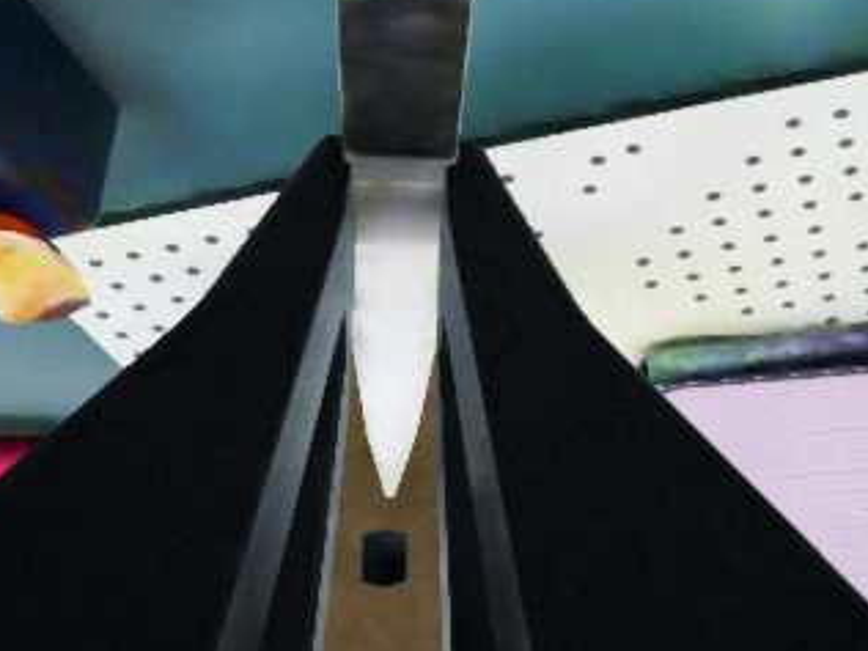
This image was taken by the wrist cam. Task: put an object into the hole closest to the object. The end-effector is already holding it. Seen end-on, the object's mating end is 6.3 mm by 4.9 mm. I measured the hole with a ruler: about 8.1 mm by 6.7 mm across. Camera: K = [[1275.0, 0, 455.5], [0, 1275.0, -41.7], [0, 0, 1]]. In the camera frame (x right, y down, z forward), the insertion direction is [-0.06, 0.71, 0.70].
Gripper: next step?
Tilt the object's tail end 9 deg away from the camera, pivoting on its leading end. Shift the object 8 mm towards the camera. Then push it straight in.
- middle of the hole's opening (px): (384, 557)
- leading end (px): (390, 474)
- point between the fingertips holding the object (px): (399, 190)
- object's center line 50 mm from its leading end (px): (394, 362)
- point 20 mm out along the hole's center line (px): (386, 503)
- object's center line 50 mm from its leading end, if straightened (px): (398, 298)
